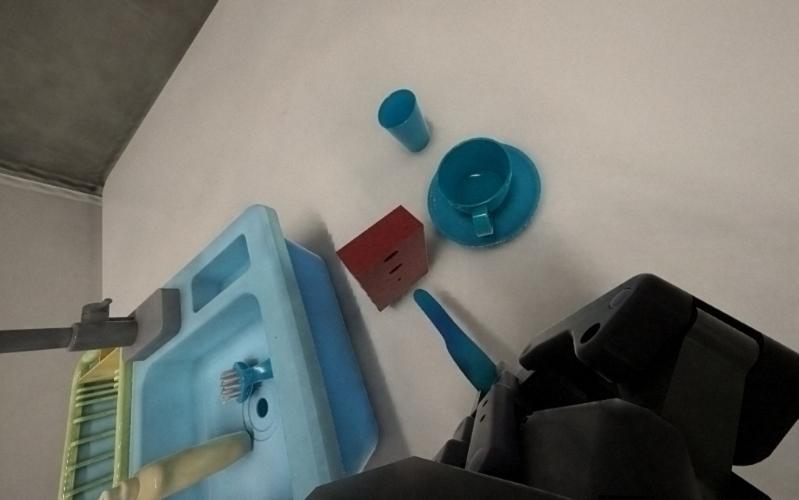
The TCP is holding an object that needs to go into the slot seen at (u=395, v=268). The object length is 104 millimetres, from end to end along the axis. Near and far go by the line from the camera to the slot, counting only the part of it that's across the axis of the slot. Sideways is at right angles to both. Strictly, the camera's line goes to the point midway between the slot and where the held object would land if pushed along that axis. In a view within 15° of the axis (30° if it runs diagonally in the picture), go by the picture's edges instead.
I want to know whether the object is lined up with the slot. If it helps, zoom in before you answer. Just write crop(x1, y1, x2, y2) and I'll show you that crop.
crop(370, 250, 470, 350)
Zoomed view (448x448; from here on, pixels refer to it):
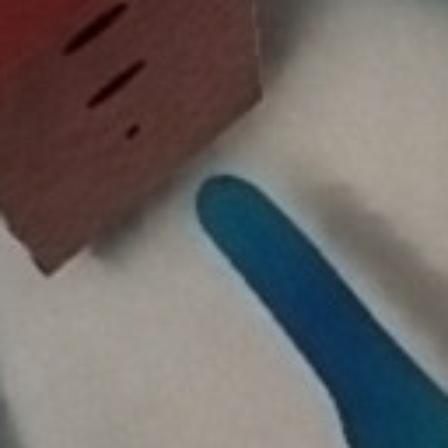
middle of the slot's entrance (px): (116, 84)
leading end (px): (208, 182)
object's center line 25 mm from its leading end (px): (289, 278)
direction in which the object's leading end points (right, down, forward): [-0.45, -0.47, 0.76]
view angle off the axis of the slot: 64°
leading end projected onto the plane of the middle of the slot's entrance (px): (132, 100)

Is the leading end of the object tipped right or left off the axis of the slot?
right

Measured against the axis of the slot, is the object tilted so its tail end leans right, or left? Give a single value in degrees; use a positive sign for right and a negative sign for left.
-2

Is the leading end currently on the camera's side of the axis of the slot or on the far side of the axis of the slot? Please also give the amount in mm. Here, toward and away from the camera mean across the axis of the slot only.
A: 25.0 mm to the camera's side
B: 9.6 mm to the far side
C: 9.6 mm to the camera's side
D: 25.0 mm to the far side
B

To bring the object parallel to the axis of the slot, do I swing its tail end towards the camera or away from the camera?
away

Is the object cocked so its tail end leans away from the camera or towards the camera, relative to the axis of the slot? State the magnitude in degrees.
21° towards

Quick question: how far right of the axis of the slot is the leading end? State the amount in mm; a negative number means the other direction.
0.1
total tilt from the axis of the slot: 21°
